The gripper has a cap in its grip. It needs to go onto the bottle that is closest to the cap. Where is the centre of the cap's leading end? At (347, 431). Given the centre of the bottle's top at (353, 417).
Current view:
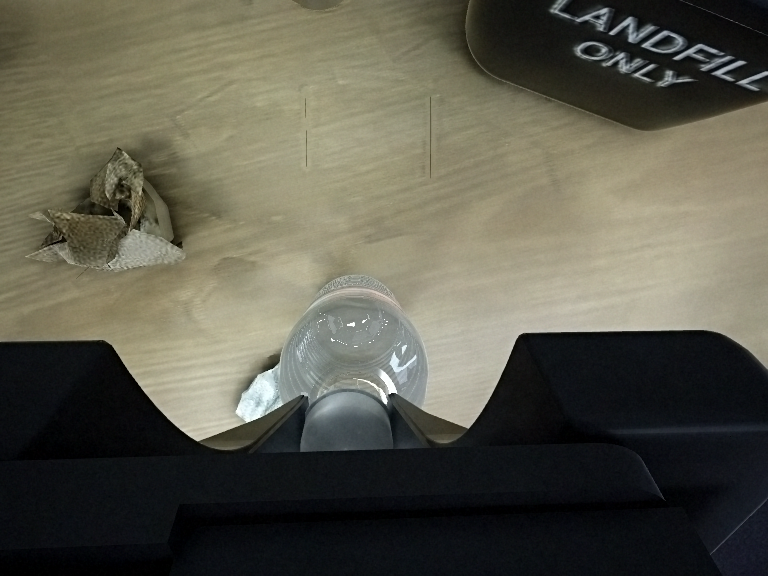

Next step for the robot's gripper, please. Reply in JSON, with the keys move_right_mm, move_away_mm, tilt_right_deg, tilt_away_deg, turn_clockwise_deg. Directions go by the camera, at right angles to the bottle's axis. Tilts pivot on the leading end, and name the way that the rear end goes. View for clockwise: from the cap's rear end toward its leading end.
{"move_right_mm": 1.7, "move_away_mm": -2.5, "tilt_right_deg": 0, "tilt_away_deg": -3, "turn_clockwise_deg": 0}
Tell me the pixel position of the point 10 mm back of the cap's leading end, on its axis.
(347, 448)
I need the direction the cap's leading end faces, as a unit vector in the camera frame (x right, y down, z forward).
[-0.06, -0.16, 0.99]
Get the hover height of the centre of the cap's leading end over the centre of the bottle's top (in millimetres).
4.7 mm
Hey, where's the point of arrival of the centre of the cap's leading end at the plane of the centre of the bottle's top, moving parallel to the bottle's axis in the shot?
(348, 425)
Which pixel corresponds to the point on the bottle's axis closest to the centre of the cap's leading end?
(353, 423)
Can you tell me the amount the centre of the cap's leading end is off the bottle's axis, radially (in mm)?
3.0 mm
